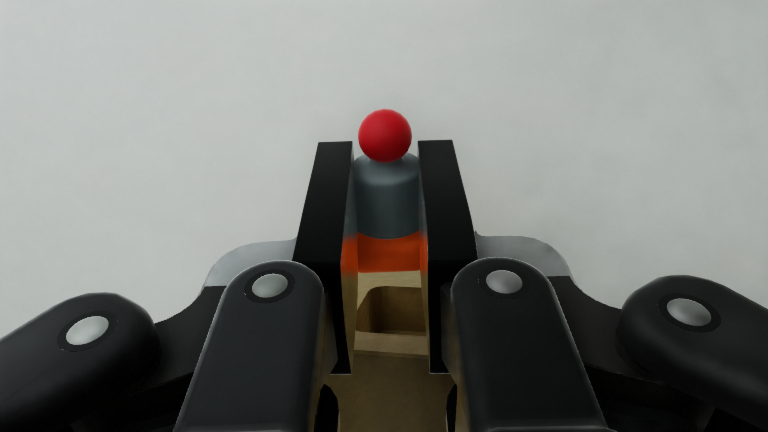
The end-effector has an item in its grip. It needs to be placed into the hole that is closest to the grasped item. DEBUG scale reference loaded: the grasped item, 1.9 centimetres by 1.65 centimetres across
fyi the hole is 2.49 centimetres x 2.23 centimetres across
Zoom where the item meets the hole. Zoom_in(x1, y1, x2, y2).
zoom_in(160, 0, 510, 350)
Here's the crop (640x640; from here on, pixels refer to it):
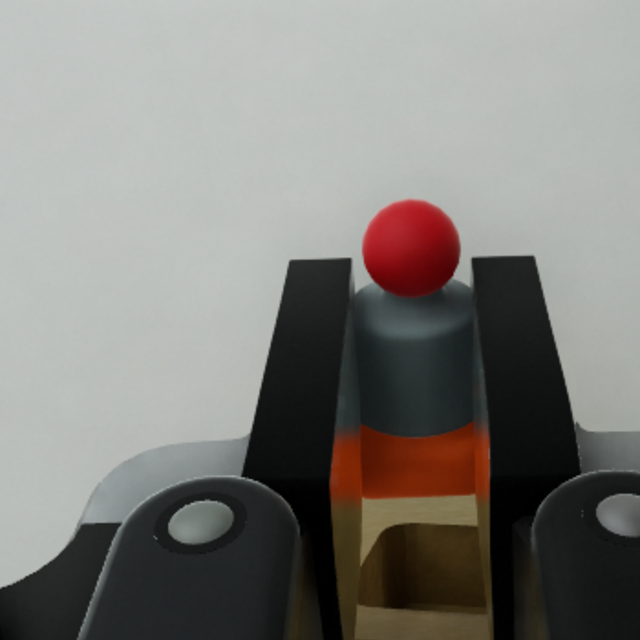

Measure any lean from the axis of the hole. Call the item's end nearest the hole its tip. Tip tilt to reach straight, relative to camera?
19° toward the camera.

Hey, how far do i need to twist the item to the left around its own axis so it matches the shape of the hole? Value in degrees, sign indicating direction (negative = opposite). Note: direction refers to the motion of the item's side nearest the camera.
12

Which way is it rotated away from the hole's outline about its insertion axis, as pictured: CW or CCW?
CCW

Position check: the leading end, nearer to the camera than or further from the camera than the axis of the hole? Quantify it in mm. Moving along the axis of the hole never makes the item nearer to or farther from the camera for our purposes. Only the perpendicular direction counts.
Nearer, 3.0 mm

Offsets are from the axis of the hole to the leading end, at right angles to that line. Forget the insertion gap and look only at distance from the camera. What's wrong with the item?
Too close to the camera.
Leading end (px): (419, 455)
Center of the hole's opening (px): (453, 564)
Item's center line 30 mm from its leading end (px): (408, 211)
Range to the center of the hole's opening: 11.6 cm
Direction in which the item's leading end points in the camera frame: [0.04, 0.83, 0.55]
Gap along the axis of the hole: 15.1 mm
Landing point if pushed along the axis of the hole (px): (422, 575)
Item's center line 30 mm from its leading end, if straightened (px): (410, 190)
